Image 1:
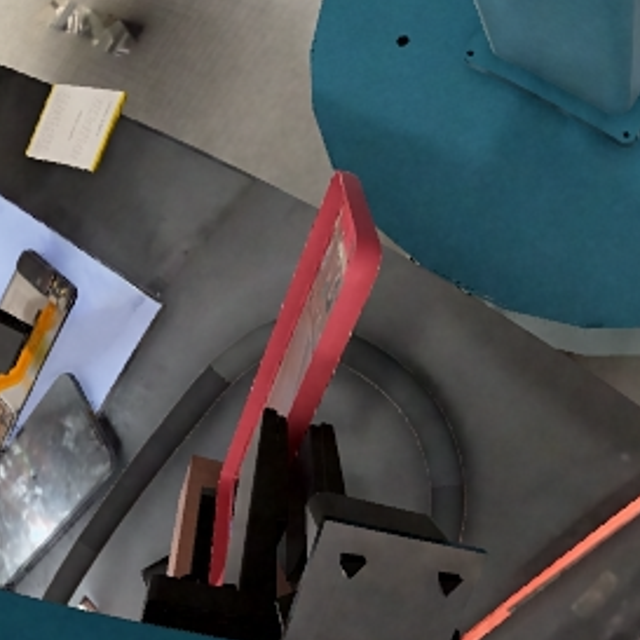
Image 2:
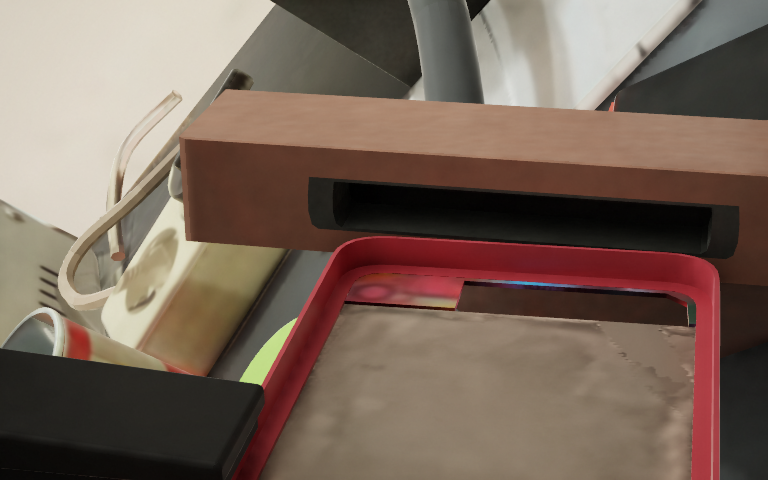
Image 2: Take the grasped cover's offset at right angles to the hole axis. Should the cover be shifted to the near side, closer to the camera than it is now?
Yes
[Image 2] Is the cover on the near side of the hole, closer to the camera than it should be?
No
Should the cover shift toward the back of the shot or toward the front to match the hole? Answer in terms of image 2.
Toward the front
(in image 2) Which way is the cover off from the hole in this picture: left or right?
right
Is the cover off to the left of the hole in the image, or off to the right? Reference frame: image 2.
It's off to the right.
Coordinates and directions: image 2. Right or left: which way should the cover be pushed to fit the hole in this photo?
It should be pushed to the left.
